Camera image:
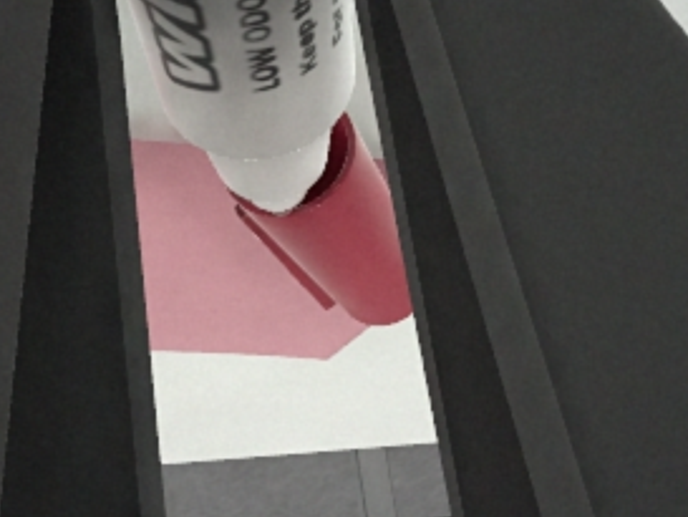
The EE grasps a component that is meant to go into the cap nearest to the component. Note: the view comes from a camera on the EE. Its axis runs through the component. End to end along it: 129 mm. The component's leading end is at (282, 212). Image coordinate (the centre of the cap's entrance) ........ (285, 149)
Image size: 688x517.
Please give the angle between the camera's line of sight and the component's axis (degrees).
27°
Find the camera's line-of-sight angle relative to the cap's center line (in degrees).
31°
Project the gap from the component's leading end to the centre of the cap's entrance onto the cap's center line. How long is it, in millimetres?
4 mm
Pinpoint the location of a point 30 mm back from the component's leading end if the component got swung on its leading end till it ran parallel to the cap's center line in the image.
(166, 74)
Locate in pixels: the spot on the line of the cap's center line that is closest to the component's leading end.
(272, 132)
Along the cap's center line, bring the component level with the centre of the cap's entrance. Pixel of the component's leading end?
(295, 228)
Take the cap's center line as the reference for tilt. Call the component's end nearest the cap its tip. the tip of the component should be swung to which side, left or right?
right
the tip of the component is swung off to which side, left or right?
left
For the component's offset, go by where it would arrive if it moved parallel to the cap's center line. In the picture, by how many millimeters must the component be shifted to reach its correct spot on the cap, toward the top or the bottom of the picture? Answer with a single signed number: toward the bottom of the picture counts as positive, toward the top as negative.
-9 mm
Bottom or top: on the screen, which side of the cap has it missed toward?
bottom
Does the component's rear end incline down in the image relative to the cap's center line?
No
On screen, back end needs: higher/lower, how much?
Lower, 4°
